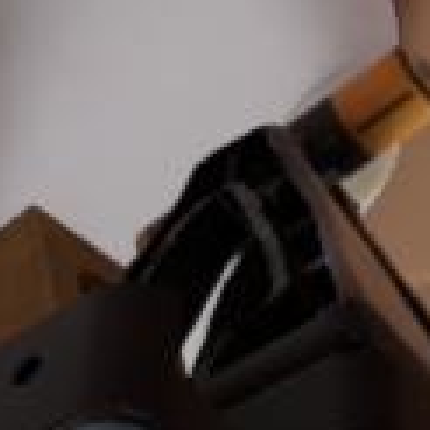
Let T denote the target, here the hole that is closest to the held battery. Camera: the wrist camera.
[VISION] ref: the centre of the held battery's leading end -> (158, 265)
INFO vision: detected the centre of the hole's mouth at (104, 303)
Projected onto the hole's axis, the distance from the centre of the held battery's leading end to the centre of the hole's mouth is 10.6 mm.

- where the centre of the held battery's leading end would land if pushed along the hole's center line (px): (98, 309)
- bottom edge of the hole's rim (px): (127, 335)
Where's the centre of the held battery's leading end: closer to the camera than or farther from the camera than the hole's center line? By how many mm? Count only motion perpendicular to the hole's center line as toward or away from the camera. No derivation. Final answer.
2.9 mm closer
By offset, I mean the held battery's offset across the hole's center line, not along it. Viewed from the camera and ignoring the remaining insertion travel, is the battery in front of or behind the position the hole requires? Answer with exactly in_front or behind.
in_front
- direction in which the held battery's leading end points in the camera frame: [-0.76, 0.57, 0.30]
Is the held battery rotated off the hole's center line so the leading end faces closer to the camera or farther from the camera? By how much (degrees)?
0°
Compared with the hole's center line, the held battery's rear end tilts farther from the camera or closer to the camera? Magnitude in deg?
0°
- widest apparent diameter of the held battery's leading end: 77 px
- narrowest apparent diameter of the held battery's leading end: 28 px
